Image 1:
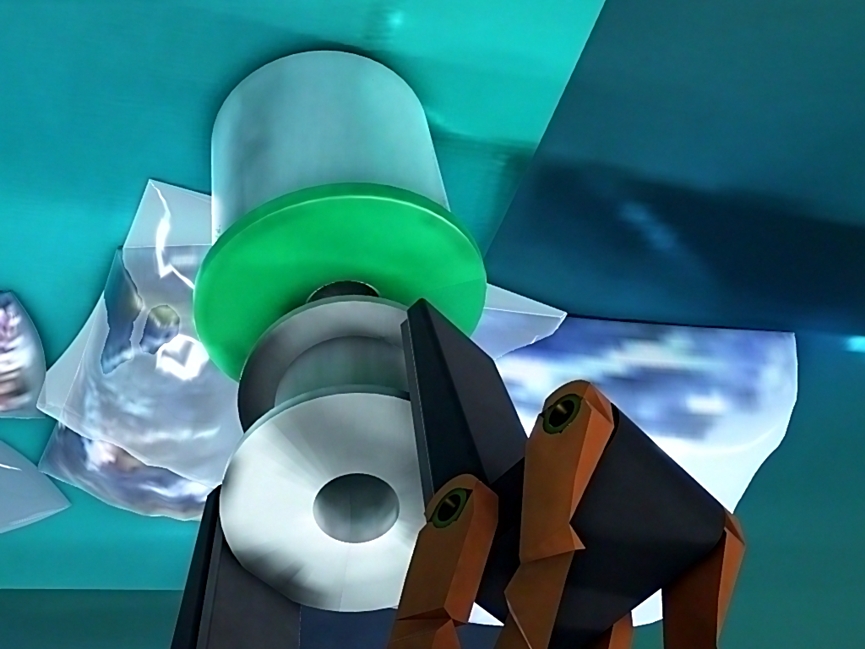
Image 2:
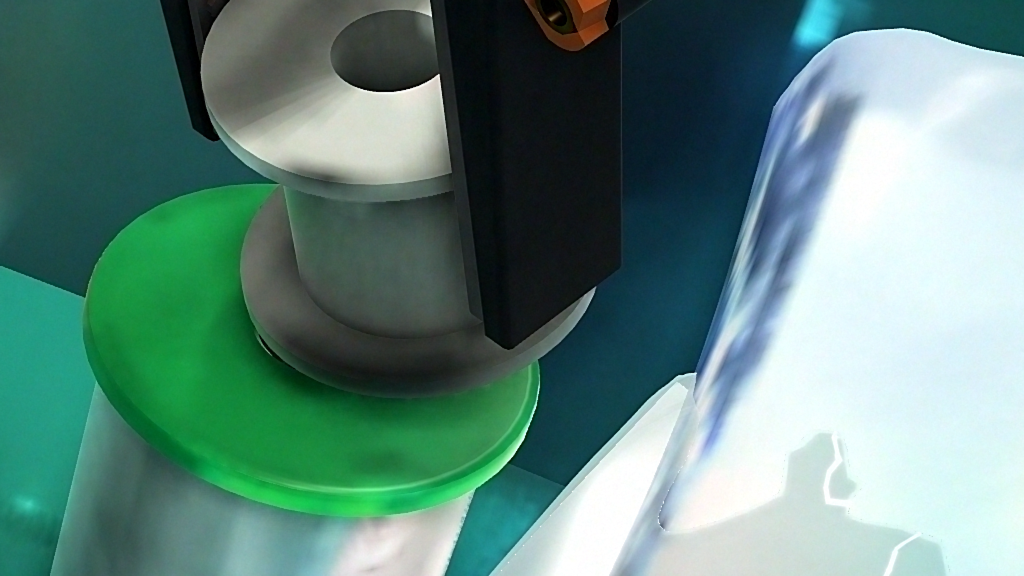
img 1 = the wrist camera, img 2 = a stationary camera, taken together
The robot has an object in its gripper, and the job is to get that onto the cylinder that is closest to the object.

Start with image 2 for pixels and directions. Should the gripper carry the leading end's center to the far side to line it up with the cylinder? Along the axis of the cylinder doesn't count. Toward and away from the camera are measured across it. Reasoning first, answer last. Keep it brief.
Image 2: leading end at [421, 264], cylinder at [317, 330]
Image 1: leading end at [353, 397], cylinder at [343, 311]
Let g be the gap along the axis, d the offset away from image 2's camera, and s the offset to the right in image 2
s ≈ 11.3 mm
In image 2 it looks 12.7 mm out along the axis: 0.76 g + 0.65 d - 0.01 s = 12.7
In image 1 it looks -1.0 mm across the axis (right is positive): 0.97 d - 0.24 s = -1.0
Solving: g = 15.3 mm, d = 1.8 mm
=> No

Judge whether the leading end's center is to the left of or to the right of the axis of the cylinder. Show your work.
Leading end at [421, 264], cylinder at [317, 330]
Gap along the axis ≈ 15.3 mm
Pushed straight on, it lands at [397, 345]
Its miss has a component of 80.5 px right
Scale that way ≈ 7.1 px/mm
Offset = 80.5 / 7.1 = 11.3 mm
=> Right

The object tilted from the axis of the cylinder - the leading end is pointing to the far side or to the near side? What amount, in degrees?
Far side, 9°

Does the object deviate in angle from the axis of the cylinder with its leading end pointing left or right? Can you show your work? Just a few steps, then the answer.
Leading end at [421, 264]
30 mm back along its center line: [399, 105]
If it were straight, that would be at [473, 95]
The difference has a component of 68.3 px left
At about 7.59 px/mm, that's 68.3 / 7.59 = 9.0 mm
Its rear end leans asin(9.0 / 30) = 17° that way, so its leading end points right
=> Right

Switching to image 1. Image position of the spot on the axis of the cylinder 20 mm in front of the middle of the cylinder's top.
[355, 378]

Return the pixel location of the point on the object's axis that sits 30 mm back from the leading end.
[355, 478]

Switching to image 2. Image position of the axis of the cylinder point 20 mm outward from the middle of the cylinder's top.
[347, 223]

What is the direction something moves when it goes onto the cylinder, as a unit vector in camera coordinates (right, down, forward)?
[-0.25, 0.74, 0.62]

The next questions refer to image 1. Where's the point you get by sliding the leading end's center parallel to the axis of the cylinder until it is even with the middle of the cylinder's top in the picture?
[345, 346]

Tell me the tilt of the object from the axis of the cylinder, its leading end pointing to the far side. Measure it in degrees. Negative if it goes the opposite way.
19

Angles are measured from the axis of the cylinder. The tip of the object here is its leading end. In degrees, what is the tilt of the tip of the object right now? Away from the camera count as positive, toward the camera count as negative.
+19°
